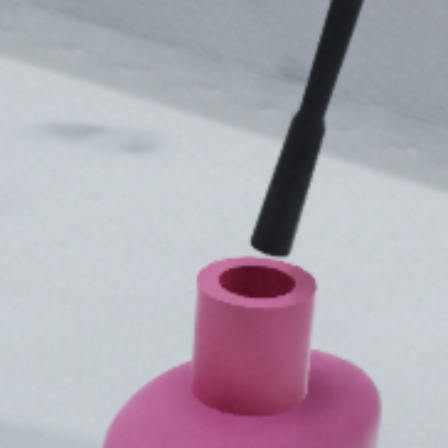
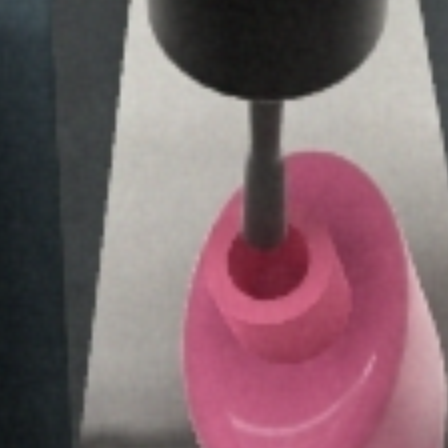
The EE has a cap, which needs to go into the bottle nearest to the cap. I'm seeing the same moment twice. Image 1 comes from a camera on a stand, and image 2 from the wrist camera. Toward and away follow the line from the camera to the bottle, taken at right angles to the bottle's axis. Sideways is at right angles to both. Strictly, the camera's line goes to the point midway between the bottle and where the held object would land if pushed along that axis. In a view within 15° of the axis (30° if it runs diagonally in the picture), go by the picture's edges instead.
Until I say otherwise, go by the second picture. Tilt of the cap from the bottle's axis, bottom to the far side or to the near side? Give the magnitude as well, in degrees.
Near side, 2°
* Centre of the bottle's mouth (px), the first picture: (256, 281)
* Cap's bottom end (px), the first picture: (270, 247)
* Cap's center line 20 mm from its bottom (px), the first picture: (336, 34)
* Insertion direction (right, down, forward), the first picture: [-0.04, 0.80, 0.60]
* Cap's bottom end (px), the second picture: (264, 229)
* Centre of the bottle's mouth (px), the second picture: (268, 259)
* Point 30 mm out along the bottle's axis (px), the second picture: (196, 109)
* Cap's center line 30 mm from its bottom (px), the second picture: (267, 28)
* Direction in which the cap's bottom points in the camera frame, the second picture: [0.01, 0.63, 0.77]
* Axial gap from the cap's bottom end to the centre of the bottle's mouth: 3.0 mm
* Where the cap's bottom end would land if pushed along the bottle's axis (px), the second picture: (270, 242)
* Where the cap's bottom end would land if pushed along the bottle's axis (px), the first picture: (267, 277)
